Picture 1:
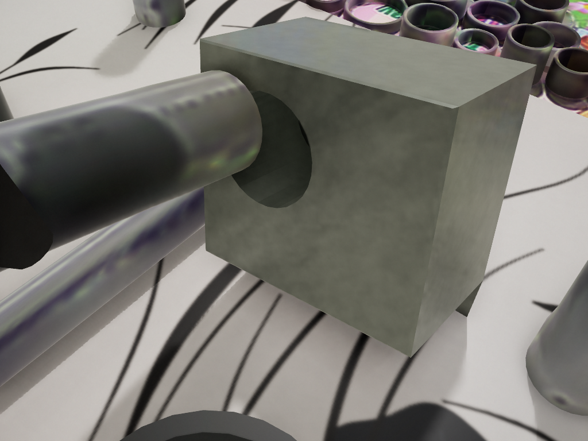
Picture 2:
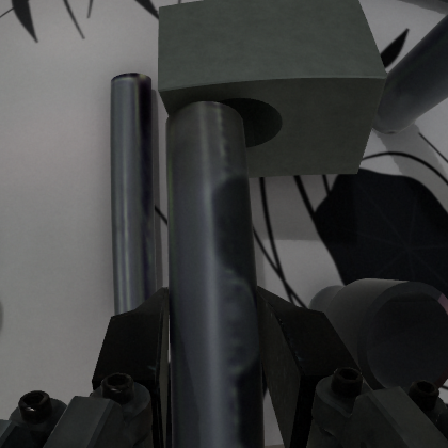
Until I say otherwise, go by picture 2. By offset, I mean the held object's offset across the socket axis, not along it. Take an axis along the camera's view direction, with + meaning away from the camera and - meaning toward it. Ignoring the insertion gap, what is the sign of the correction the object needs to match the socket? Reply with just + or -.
+
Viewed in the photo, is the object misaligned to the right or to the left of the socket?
Left
